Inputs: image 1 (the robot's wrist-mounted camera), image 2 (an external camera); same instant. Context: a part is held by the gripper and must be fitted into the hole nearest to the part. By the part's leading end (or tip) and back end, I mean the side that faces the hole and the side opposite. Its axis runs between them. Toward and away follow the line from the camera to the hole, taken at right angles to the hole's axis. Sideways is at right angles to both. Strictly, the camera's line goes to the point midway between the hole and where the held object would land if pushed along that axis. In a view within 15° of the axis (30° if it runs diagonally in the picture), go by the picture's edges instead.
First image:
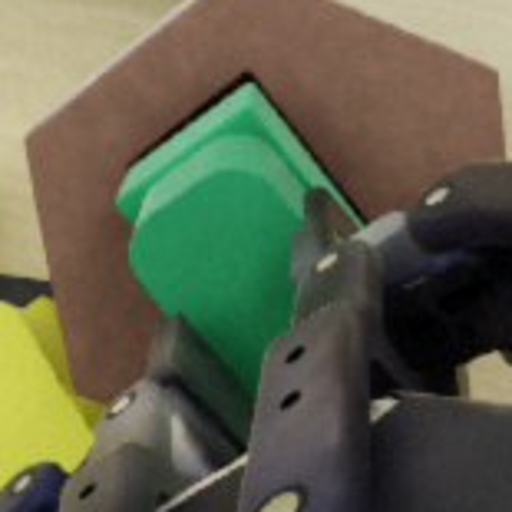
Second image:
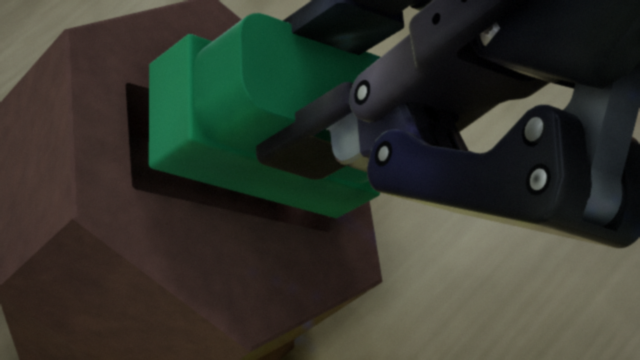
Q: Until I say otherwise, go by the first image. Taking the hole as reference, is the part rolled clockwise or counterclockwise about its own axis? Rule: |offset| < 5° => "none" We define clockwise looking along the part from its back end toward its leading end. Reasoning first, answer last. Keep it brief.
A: Across its leading end, its midline runs from (222, 289) to (346, 204)
Matched to the hole, that would run from (223, 290) to (345, 203)
So it's rolled about 1° clockwise
Final answer: none

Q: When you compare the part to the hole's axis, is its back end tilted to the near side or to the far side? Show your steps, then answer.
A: Leading end at (283, 247)
30 mm back along its center line: (285, 310)
If it were straight, that would be at (296, 296)
The difference has a component of 11.1 px to the far side
At about 5.37 px/mm, that's 11.1 / 5.37 = 2.1 mm
Its back end leans asin(2.1 / 30) = 4° that way, so its leading end points to the near side
Final answer: Far side

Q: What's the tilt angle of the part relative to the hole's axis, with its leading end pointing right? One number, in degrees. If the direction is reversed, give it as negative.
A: 5
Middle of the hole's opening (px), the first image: (281, 238)
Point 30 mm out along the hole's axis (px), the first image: (293, 283)
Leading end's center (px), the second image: (246, 142)
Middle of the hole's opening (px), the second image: (230, 159)
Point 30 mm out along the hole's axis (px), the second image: (292, 107)
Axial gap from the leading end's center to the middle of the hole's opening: 9.1 mm
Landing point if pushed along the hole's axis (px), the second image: (228, 158)
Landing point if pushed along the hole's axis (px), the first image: (280, 235)

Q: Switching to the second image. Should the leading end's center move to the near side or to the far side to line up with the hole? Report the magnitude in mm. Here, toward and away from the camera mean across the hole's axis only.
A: Far side, 0.2 mm
